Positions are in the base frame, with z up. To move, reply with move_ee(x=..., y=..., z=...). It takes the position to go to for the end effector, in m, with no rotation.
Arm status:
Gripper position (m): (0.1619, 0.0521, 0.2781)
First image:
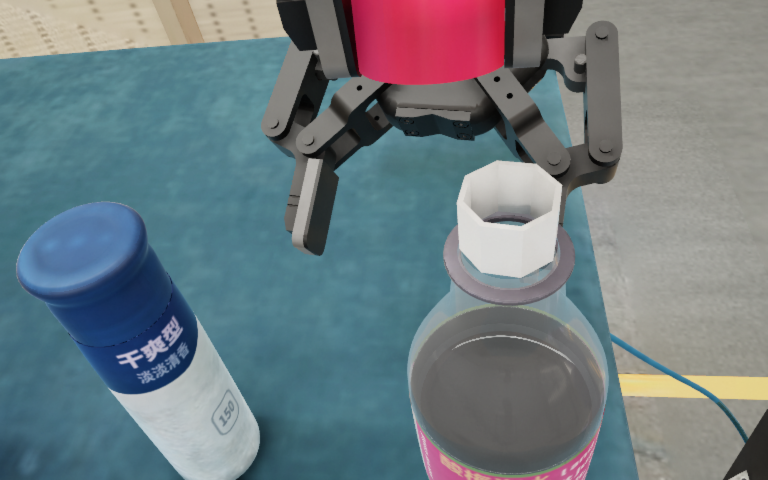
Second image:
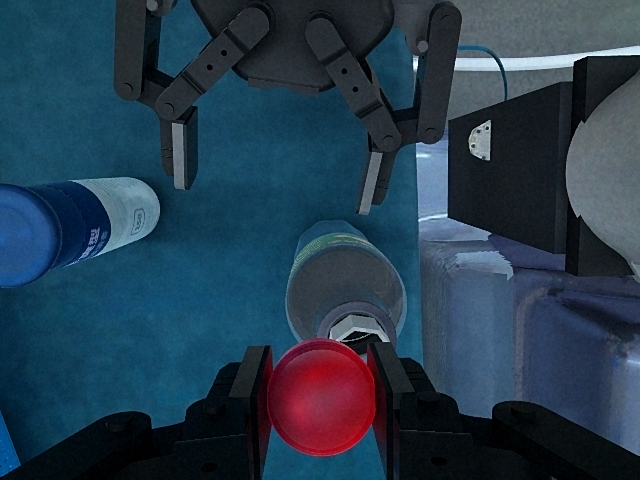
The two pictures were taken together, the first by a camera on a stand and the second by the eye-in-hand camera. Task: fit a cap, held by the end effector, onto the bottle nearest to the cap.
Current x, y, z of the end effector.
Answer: (0.1619, 0.0521, 0.2781)
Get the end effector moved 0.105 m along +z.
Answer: move_ee(x=0.1619, y=0.0521, z=0.3831)
